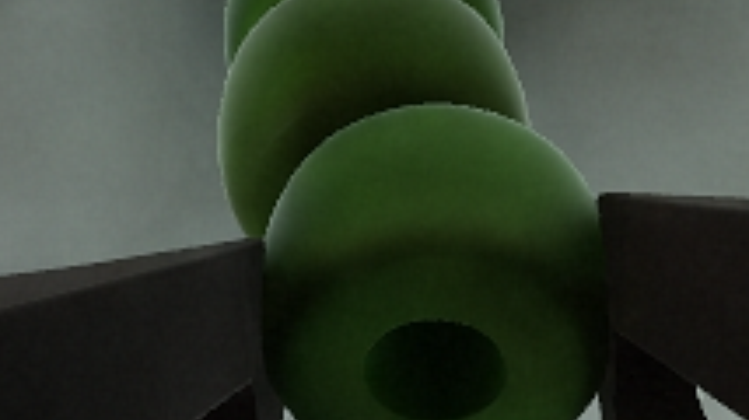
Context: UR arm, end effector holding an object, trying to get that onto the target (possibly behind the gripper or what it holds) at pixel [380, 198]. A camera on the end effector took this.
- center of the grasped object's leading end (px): (438, 219)
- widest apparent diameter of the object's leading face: 301 px
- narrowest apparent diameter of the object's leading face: 235 px
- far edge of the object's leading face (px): (450, 330)
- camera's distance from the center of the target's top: 11.9 cm
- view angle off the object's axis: 38.5°
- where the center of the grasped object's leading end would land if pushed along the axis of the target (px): (434, 194)
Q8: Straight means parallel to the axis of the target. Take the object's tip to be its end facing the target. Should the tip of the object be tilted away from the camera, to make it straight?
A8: No
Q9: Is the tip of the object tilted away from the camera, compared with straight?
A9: Yes
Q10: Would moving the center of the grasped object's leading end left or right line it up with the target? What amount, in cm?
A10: 0.47 cm left
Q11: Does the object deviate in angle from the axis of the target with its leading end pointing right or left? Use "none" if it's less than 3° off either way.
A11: right
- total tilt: 6.5°
